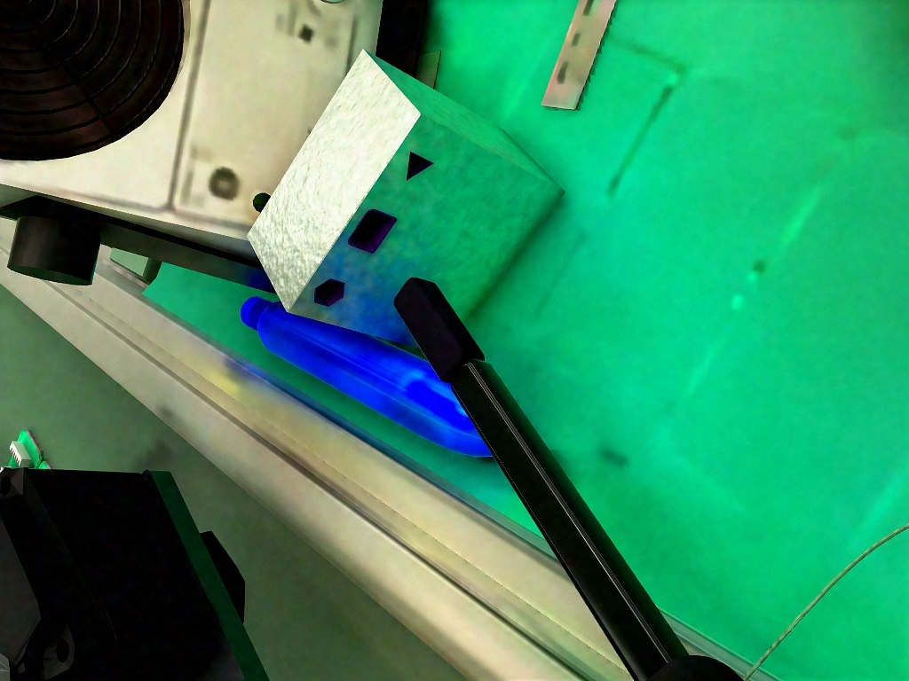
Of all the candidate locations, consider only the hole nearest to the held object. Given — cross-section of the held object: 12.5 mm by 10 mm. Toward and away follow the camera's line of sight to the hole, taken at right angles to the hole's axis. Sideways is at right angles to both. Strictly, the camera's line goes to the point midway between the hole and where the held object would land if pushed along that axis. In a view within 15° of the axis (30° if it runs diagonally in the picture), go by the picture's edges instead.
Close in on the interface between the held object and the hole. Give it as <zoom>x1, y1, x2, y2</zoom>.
<zoom>270, 160, 540, 430</zoom>
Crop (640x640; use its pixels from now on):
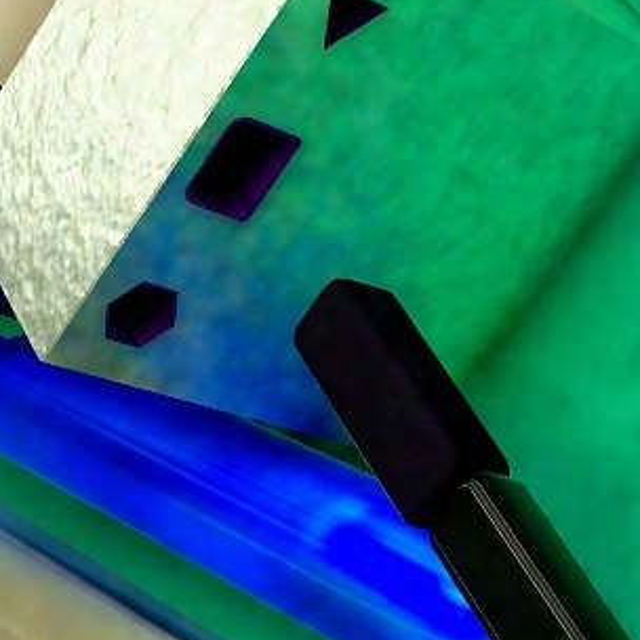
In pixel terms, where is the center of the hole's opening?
(241, 169)
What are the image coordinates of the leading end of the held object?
(334, 308)
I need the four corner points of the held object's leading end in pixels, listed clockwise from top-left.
(330, 268), (384, 283), (337, 347), (283, 333)
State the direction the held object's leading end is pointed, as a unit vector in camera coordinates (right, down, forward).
[-0.44, -0.67, 0.59]
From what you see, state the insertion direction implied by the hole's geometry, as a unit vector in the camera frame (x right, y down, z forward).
[-0.45, -0.64, 0.63]
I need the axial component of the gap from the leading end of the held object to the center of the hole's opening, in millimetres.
30.4 mm
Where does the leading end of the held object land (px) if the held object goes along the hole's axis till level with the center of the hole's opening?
(245, 180)
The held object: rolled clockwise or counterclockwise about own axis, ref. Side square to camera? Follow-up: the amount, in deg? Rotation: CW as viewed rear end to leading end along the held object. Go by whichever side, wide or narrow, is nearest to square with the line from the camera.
Counterclockwise, 30.3°
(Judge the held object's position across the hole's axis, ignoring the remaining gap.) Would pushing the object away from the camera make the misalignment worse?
Yes
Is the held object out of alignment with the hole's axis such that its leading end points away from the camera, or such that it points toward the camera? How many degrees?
Toward, 2.4°
